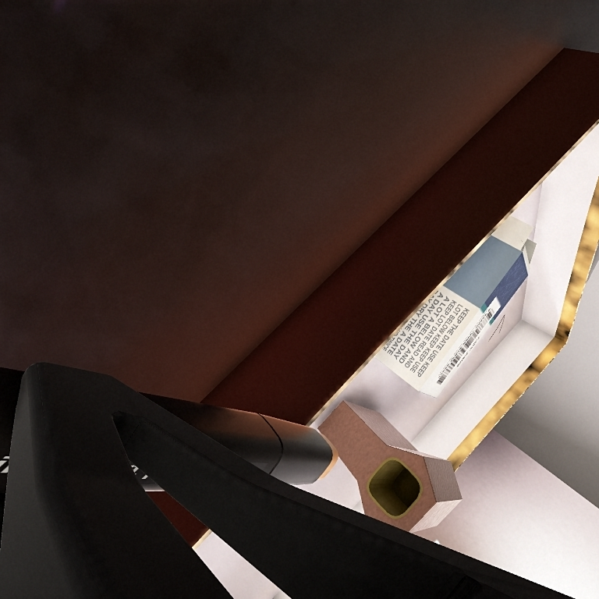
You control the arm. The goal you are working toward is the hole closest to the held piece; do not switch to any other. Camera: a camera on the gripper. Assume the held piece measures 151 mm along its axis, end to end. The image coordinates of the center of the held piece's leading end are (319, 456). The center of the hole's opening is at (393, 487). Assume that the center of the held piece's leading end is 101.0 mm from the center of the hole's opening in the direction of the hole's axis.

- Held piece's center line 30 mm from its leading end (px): (252, 450)
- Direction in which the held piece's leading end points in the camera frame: [0.55, 0.29, 0.79]
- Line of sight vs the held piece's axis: 31 deg
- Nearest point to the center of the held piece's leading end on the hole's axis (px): (280, 489)
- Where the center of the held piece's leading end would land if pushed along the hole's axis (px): (419, 466)
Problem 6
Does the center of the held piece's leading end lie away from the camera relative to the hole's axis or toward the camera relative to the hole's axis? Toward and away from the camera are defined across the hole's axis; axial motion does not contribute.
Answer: Toward
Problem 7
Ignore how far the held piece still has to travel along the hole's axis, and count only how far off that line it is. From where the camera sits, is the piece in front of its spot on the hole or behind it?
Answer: in front
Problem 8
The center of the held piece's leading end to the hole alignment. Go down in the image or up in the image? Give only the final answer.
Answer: Down
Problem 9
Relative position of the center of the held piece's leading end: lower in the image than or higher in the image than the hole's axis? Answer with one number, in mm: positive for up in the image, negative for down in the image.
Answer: 9
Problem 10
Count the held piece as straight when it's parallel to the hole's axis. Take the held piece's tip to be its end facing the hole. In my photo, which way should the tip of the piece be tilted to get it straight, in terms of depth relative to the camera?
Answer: Away from the camera
